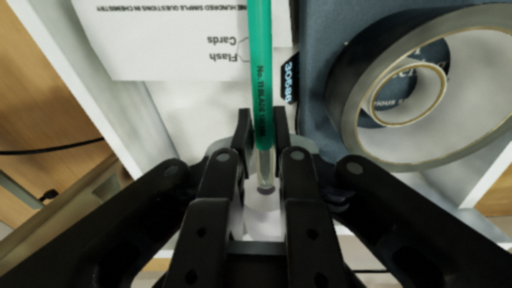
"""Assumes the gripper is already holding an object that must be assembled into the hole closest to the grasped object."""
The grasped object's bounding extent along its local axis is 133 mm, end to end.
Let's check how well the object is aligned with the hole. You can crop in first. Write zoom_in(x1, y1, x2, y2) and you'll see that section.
zoom_in(220, 120, 320, 220)
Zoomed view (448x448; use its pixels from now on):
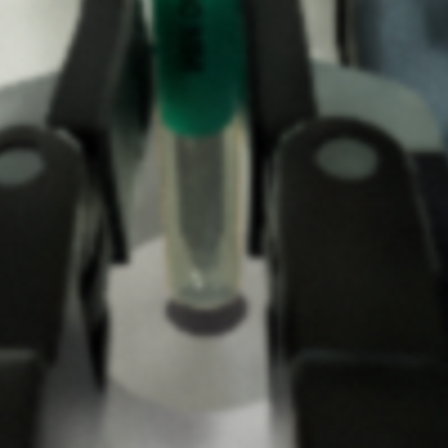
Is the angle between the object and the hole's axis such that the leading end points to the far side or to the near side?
far side
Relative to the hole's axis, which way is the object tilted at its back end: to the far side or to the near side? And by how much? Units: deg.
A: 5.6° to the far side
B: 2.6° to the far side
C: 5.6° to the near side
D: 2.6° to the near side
C
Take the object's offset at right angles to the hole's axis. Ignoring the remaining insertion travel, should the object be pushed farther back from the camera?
Yes.
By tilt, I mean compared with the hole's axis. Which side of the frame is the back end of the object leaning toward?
Right
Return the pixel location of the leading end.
[204, 299]
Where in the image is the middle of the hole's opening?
[206, 308]
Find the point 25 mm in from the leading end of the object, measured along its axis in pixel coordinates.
[201, 204]
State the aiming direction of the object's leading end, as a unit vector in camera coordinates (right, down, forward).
[0.06, 0.79, 0.62]
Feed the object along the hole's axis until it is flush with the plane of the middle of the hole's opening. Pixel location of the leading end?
[206, 316]
